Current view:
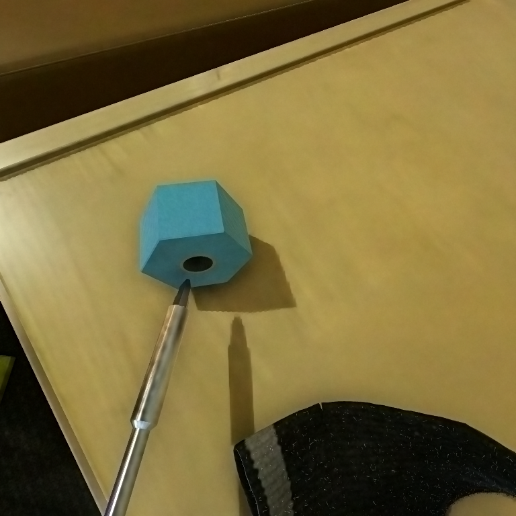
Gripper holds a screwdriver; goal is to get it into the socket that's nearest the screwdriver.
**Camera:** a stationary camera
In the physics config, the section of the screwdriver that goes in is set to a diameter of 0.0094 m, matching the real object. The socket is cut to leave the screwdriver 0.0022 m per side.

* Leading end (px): (188, 279)
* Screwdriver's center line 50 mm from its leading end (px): (152, 393)
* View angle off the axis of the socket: 59°
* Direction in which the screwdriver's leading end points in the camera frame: [0.13, -0.79, 0.59]
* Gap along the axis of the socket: 6 mm
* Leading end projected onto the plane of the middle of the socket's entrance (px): (187, 269)

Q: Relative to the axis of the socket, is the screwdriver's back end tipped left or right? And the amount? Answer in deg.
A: Left, 19°

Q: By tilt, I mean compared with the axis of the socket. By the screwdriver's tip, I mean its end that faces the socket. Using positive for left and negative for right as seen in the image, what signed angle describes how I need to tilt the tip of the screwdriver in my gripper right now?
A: 19°

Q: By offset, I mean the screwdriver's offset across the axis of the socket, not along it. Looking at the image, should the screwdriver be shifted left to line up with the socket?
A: No

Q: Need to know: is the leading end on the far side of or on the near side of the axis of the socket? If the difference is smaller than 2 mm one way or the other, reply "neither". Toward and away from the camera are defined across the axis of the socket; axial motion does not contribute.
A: Far side

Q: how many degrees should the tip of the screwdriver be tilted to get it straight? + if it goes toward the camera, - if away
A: +3°

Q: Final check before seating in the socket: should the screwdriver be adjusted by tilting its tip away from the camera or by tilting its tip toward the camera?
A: It should be adjusted by tilting its tip 3° toward the camera.
